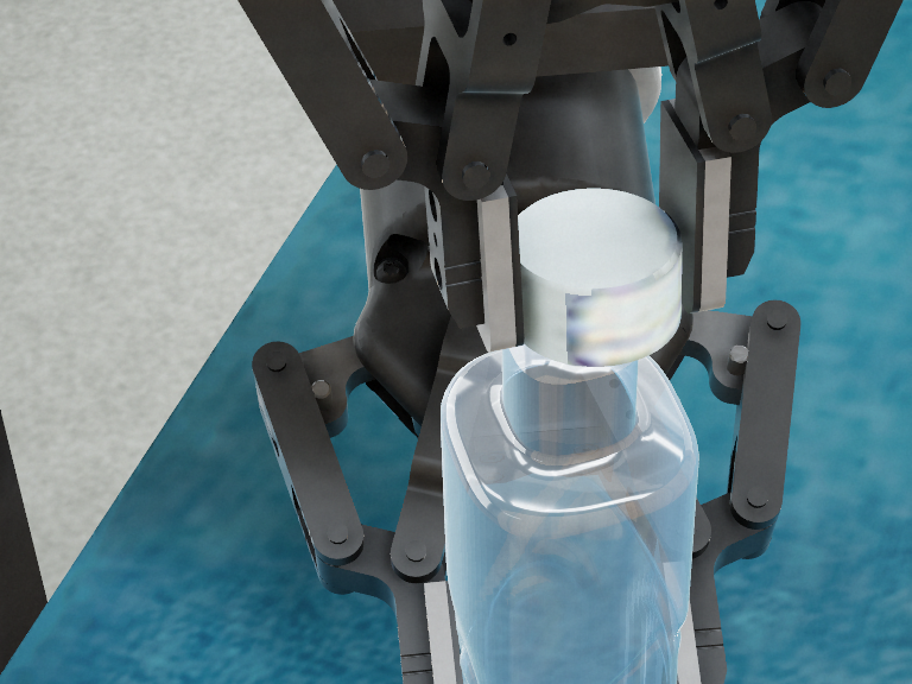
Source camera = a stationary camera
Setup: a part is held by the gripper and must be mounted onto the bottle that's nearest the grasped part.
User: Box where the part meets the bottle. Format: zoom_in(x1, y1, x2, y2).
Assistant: zoom_in(430, 160, 760, 490)
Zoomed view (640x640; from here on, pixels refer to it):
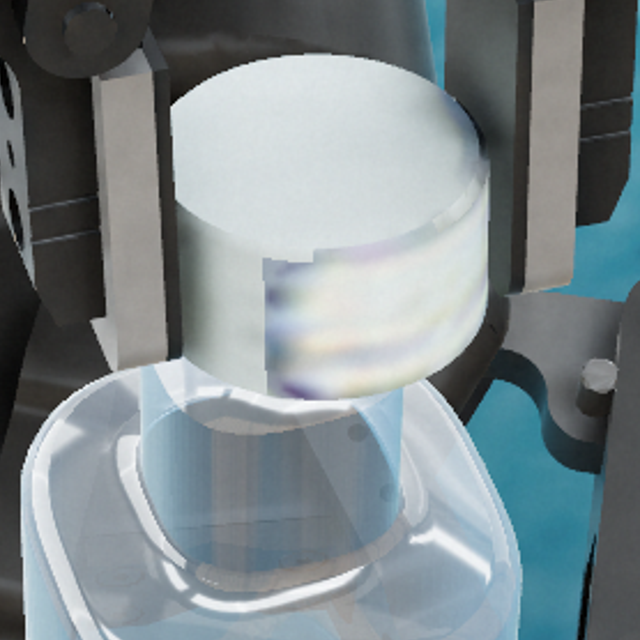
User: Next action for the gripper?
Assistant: Tilt the part's back end 2° right and 7° towards the camera, pivoting on its leading end. Move the part 0.005 m left and 0.003 m towards the camera. Then guide it straight on.
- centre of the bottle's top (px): (271, 333)
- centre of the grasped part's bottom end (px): (319, 293)
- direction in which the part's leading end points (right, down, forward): [0.06, 0.78, 0.62]
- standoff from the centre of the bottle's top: 0.002 m
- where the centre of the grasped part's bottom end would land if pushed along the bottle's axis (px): (318, 309)
